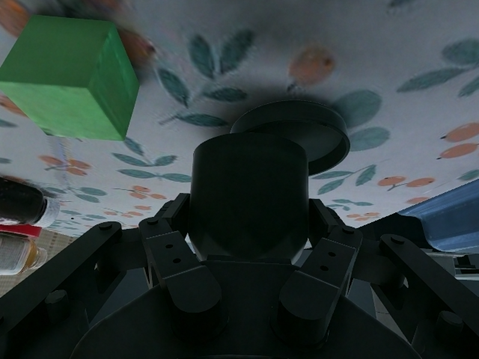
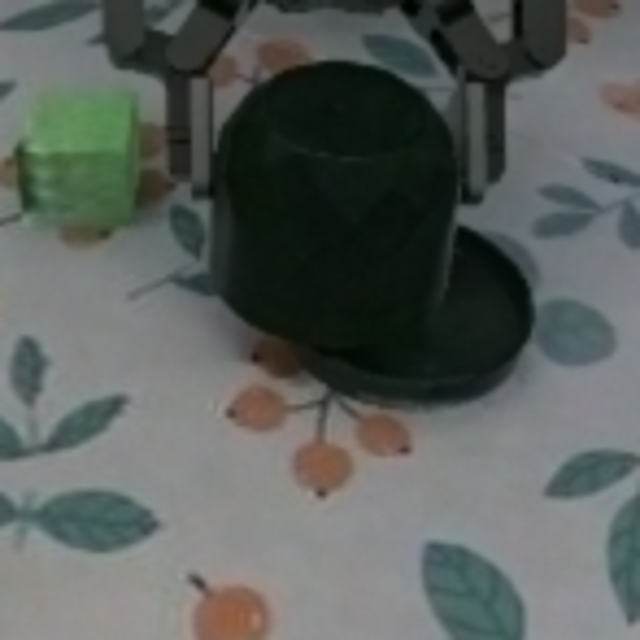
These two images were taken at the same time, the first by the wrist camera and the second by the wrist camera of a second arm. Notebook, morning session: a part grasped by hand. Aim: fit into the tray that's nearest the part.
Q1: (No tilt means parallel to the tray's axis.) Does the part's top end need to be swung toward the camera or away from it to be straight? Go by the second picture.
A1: The top end needs to be swung away from the camera.
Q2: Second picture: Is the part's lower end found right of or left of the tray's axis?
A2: left
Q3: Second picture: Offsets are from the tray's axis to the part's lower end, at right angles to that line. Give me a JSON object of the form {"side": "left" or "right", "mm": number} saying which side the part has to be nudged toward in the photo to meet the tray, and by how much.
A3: {"side": "right", "mm": 26.2}
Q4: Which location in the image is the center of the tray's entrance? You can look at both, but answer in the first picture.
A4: (286, 156)
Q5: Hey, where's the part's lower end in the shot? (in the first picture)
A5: (249, 163)
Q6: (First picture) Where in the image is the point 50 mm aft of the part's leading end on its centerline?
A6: (247, 237)
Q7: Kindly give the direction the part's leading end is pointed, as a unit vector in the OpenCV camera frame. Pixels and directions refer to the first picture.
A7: [0.05, -0.93, 0.36]
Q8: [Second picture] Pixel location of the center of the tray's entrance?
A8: (407, 292)
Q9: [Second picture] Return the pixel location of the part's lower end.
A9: (328, 261)
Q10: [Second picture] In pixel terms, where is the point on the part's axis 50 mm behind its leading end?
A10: (340, 150)
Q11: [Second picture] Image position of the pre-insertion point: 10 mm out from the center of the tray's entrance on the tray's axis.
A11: (410, 271)
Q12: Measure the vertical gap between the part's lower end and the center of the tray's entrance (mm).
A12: 9.0 mm
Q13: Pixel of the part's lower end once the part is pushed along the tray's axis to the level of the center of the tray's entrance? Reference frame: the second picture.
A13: (326, 280)
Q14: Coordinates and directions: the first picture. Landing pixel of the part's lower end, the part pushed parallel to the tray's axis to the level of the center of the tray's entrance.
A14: (250, 151)
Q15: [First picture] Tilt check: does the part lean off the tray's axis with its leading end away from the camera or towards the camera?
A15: towards
